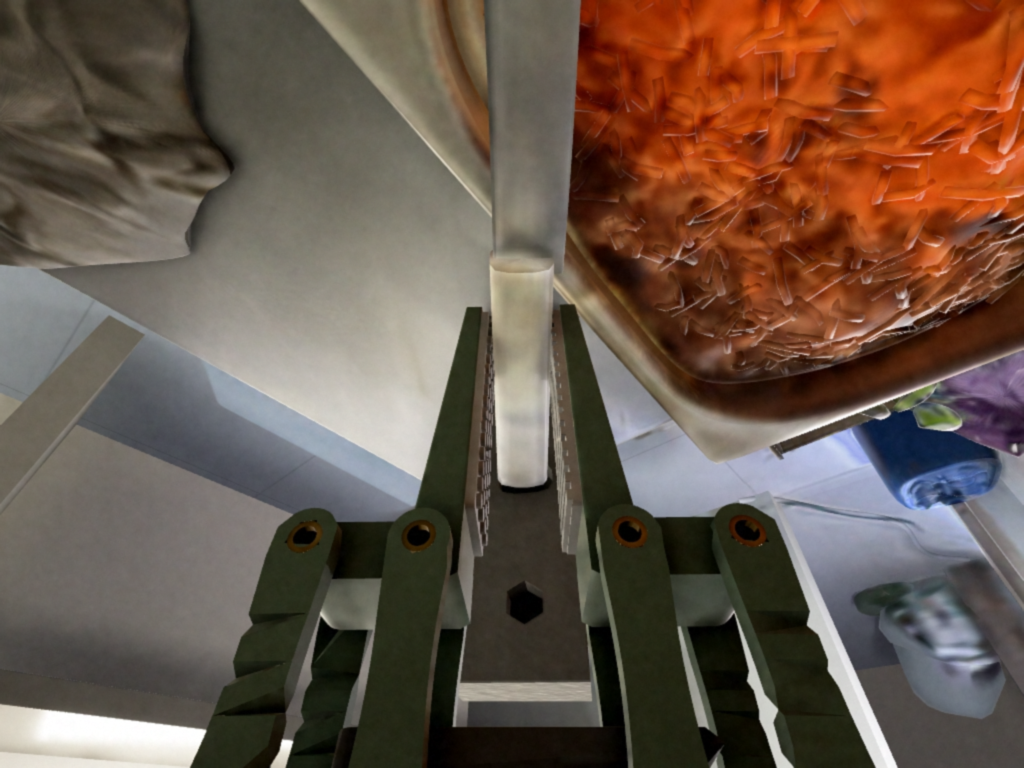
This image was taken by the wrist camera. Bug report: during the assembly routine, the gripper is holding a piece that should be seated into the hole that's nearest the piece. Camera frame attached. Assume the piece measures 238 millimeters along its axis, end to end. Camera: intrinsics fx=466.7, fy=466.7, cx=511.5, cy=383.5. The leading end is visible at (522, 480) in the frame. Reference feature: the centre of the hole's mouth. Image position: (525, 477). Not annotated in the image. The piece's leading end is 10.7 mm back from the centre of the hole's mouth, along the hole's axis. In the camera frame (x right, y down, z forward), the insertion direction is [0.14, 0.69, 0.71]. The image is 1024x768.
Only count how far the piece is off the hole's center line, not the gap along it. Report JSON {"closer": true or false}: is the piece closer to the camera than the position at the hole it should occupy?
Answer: {"closer": true}
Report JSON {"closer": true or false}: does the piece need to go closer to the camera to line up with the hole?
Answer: {"closer": false}
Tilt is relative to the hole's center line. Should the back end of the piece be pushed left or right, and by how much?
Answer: Left, 6°
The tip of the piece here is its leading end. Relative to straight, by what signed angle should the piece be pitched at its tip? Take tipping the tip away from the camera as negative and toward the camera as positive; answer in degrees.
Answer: +6°
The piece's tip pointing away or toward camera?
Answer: away
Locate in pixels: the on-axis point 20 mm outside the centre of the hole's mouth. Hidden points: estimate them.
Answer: (519, 453)
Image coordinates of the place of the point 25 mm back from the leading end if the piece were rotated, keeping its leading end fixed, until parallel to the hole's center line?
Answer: (515, 447)
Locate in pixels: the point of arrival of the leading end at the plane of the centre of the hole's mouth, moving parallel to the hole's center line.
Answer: (525, 492)
